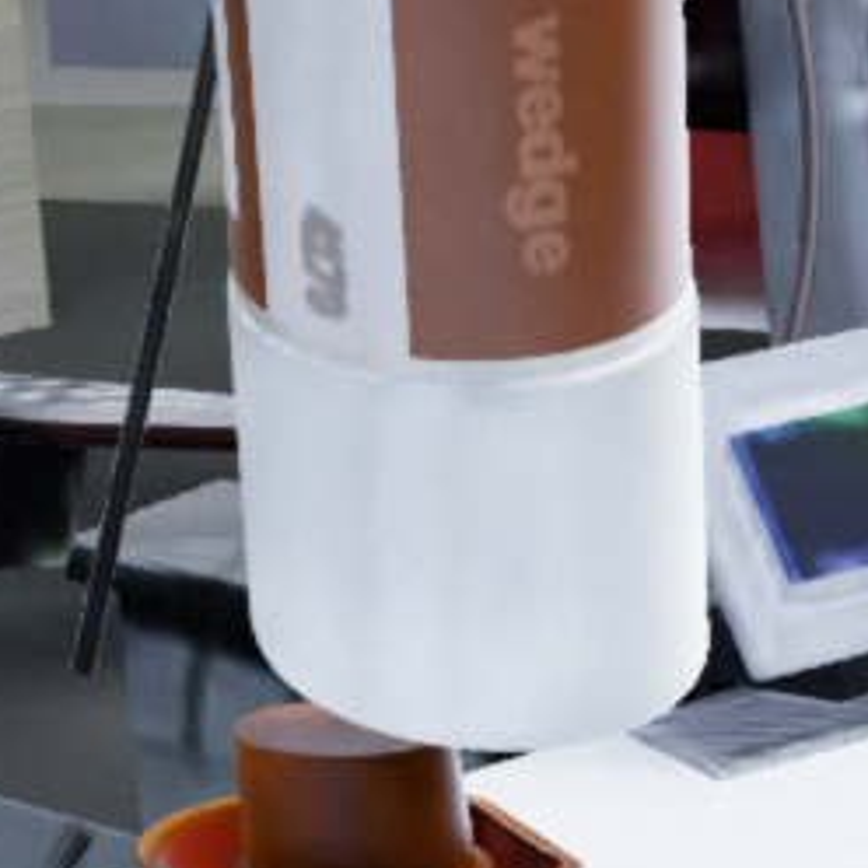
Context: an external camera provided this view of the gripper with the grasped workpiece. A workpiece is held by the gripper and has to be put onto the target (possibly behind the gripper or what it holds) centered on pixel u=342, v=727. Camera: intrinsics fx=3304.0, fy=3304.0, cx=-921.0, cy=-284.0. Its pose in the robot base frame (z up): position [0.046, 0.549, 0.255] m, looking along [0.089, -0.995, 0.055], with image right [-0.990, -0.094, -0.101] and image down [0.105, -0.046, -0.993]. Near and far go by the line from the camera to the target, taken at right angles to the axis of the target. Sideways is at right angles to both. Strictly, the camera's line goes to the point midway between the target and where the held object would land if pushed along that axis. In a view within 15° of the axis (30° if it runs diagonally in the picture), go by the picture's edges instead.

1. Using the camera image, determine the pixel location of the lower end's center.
[474, 630]
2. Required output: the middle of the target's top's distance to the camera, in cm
16.2 cm
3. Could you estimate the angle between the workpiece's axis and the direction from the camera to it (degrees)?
58
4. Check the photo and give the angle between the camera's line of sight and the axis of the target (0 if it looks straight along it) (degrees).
75
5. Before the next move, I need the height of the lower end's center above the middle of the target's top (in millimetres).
5.1
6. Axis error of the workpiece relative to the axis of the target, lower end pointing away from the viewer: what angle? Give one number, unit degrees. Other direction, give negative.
19
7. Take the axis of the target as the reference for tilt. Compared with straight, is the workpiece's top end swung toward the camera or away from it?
The top end is swung toward the camera.
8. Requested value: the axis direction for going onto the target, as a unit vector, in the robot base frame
[0.00, 0.00, -1.00]
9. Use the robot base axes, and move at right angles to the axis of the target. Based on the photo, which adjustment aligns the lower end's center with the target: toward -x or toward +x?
+x
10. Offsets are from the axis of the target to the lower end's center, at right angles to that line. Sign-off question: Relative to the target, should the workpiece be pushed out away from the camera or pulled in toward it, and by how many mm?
Out away from the camera, 4.0 mm
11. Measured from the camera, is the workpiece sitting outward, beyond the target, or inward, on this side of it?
Inward
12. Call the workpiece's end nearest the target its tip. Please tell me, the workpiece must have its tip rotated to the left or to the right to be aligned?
To the right.
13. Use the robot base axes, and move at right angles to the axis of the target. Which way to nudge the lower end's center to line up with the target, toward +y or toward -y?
-y
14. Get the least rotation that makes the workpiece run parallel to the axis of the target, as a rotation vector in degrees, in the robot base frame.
[19, -2, 0]
